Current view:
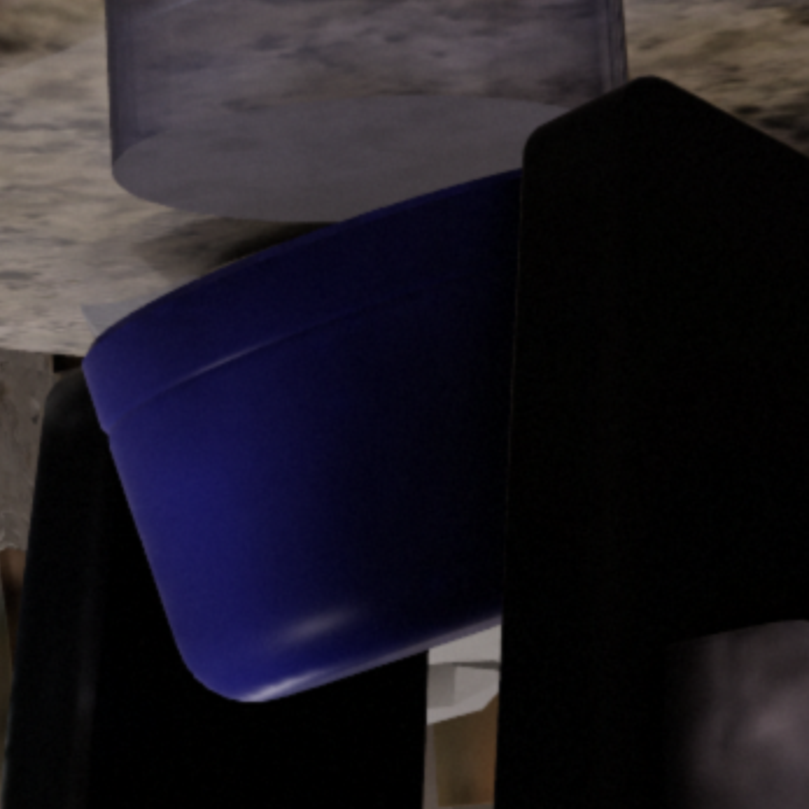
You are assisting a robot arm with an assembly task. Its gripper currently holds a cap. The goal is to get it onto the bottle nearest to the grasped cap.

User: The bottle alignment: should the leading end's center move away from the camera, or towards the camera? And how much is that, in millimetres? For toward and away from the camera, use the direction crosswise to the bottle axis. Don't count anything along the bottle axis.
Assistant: 0.5 mm away
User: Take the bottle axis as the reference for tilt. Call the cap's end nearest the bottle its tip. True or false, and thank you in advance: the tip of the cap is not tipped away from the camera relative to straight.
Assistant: True
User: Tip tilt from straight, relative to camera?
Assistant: 3° toward the camera.
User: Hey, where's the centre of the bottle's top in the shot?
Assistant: [374, 164]
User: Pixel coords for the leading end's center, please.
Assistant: [383, 258]
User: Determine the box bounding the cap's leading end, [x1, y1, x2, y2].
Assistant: [78, 143, 679, 365]
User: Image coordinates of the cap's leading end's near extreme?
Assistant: [385, 201]
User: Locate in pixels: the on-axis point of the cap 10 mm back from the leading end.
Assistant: [448, 452]
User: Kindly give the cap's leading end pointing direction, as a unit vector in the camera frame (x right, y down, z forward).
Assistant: [-0.33, -0.93, 0.16]
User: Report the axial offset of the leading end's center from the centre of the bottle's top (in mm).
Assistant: 4.9
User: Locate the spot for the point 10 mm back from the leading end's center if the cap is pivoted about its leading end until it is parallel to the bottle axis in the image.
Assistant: [394, 461]
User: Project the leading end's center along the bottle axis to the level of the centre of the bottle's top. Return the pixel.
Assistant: [378, 162]
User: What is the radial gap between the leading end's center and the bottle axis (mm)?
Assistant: 0.5
